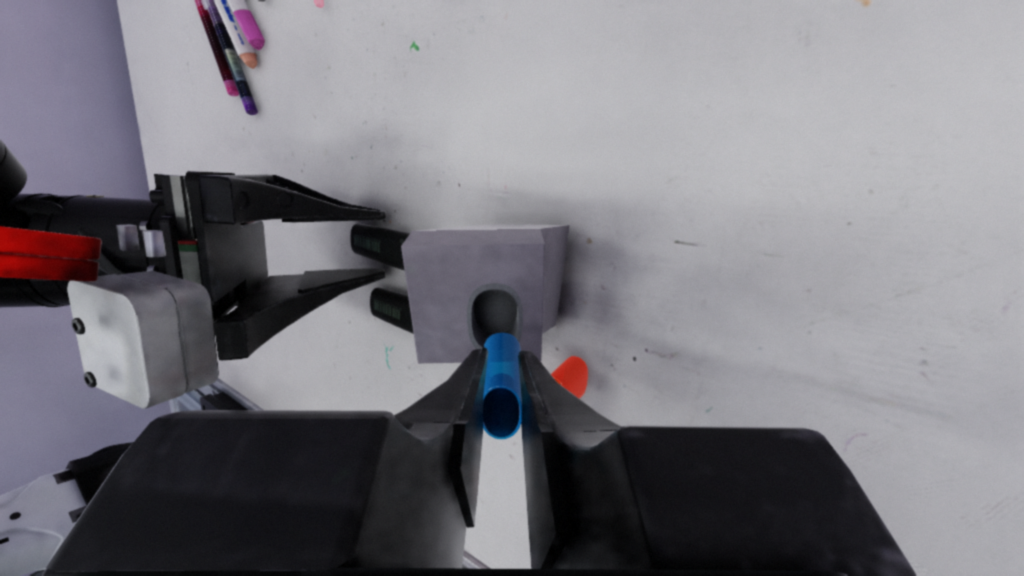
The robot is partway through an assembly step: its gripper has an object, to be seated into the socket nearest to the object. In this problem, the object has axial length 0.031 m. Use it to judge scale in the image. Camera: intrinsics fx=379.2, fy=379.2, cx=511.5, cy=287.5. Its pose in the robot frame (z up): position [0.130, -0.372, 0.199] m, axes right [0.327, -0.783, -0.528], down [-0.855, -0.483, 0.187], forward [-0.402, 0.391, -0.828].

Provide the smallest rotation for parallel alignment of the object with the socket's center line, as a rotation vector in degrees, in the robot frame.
[0, 2, 1]
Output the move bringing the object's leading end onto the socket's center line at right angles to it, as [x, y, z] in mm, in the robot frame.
[4.3, 4.0, 2.9]
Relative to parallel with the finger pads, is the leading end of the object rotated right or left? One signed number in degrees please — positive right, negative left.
0
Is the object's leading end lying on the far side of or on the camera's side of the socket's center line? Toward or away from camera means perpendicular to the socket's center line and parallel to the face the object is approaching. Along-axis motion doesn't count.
far side
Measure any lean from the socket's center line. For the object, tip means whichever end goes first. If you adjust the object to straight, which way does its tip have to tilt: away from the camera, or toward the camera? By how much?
Away from the camera, 2 degrees
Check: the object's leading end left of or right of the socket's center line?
right
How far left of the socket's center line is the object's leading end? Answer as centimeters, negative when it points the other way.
-0.34
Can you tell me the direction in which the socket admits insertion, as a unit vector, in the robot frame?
[0.00, 0.58, -0.81]
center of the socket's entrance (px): [495, 321]
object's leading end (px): [502, 358]
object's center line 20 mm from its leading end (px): [501, 392]
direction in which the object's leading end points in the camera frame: [-0.01, -0.47, 0.88]
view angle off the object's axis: 38°
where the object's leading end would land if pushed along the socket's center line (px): [502, 331]
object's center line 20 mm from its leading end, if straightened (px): [502, 390]
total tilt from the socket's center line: 2°
